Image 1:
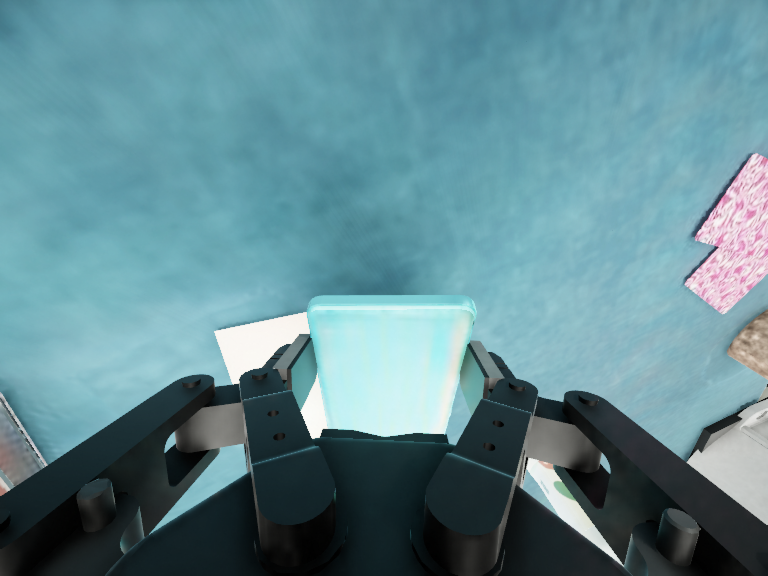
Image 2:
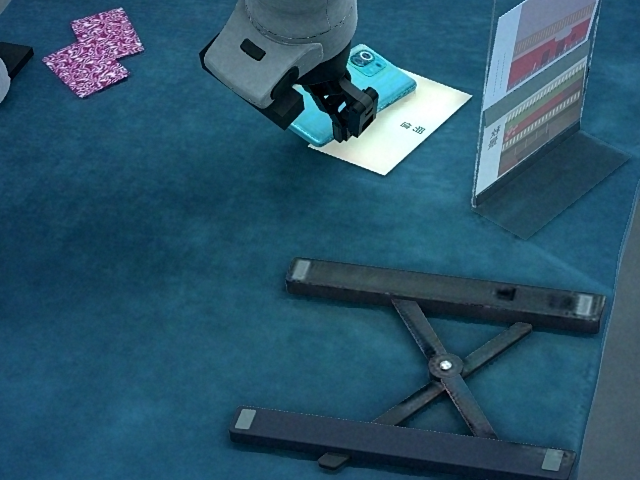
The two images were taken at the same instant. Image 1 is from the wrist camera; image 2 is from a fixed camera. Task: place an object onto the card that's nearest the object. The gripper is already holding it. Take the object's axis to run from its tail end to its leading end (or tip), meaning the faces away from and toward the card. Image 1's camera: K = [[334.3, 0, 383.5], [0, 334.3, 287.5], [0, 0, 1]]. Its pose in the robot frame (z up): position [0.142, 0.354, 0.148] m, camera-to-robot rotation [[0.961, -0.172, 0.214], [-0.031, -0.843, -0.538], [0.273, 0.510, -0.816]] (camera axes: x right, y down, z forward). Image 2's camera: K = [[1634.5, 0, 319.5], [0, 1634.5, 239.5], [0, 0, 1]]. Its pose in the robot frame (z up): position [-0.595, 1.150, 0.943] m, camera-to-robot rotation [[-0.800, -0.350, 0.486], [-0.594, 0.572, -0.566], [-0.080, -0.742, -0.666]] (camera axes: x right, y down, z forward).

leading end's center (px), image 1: (384,396)
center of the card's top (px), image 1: (320,403)
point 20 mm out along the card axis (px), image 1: (324,430)
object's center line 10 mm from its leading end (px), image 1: (383,414)
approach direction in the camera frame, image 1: [-0.27, -0.51, 0.82]
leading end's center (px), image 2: (341,98)
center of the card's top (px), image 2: (389,119)
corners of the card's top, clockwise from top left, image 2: (303,144), (391,65), (473,94), (387,178)
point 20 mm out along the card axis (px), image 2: (388,102)
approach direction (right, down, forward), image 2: [0.08, 0.74, 0.67]
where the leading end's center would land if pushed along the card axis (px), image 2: (343,121)
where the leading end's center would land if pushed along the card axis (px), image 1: (372,362)
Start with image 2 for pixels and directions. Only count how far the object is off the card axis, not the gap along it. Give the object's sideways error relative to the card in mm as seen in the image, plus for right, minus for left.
-43 mm
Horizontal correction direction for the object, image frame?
right
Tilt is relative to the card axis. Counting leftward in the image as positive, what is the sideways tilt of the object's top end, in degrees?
-20.9°
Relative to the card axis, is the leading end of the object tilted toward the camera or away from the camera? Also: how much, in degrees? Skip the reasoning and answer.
2.9 deg away
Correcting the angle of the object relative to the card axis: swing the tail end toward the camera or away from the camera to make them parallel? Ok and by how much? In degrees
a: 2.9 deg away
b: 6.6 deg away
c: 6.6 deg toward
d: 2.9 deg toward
a
